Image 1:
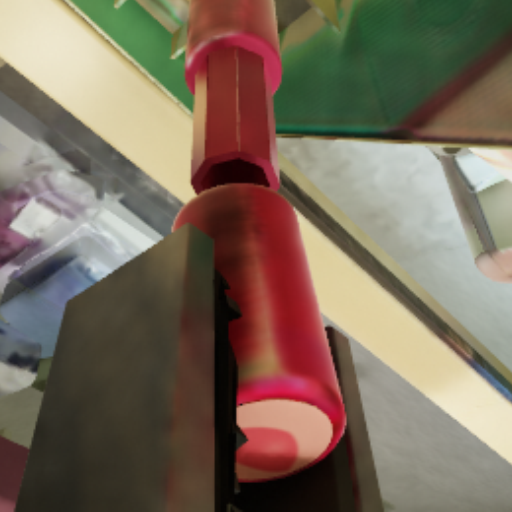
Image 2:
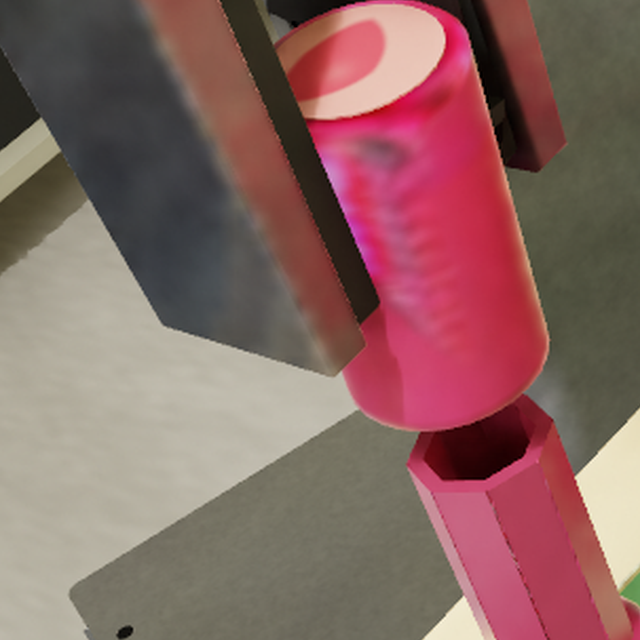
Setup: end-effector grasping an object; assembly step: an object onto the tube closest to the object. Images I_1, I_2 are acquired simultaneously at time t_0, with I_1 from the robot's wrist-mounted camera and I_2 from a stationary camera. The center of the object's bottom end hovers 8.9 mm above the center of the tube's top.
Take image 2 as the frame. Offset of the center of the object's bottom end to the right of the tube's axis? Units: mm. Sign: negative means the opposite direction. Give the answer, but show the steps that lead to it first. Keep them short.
Leading end at [447, 361], tube at [478, 442]
Gap along the axis ≈ 8.9 mm
Pushed straight on, it lands at [480, 440]
Its miss has a component of 2.3 px to the right
Scale that way ≈ 11.88 px/mm
Offset = 2.3 / 11.88 = 0.2 mm
Answer: +0.2
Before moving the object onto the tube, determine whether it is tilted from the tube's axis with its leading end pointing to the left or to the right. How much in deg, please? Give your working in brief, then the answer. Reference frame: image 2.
Leading end at [447, 361]
30 mm back along its center line: [352, 61]
If it were straight, that would be at [322, 54]
The difference has a component of 25.6 px to the right
At about 13.79 px/mm, that's 25.6 / 13.79 = 1.9 mm
Its tail end leans asin(1.9 / 30) = 4° that way, so its leading end points to the left
Answer: 4° left
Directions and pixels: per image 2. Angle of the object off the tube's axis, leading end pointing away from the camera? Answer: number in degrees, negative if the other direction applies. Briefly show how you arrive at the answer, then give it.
If it were straight, the object would be seen about 54° from end-on
It's seen about 49° from end-on
Its tail end leans 54 - 49 = 5° nearer to the camera, so its leading end points further from the camera
Answer: +5
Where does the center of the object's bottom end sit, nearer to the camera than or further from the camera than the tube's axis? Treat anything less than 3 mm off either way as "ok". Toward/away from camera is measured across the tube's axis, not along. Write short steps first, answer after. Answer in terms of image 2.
Image 2: leading end at [447, 361], tube at [478, 442]
Image 1: leading end at [235, 230], tube at [235, 184]
Let g be the gap along the axis, d the offset away from image 2's camera, and s the offset to the right in image 2
s ≈ 0.2 mm
In image 2 it looks 7.2 mm out along the axis: 0.79 g + 0.62 d = 7.2
In image 1 it looks -0.2 mm across the axis (right is positive): -1.0 d - 0.05 s = -0.2
Solving: g = 9.0 mm, d = 0.2 mm
Answer: ok
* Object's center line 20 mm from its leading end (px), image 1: [252, 355]
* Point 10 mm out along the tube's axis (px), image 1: [236, 236]
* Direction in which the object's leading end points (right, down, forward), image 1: [-0.13, -0.57, 0.81]
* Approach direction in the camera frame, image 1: [-0.04, -0.63, 0.78]
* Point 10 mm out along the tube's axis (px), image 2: [442, 353]
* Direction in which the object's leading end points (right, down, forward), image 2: [0.28, 0.70, 0.66]
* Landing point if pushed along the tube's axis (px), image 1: [234, 183]
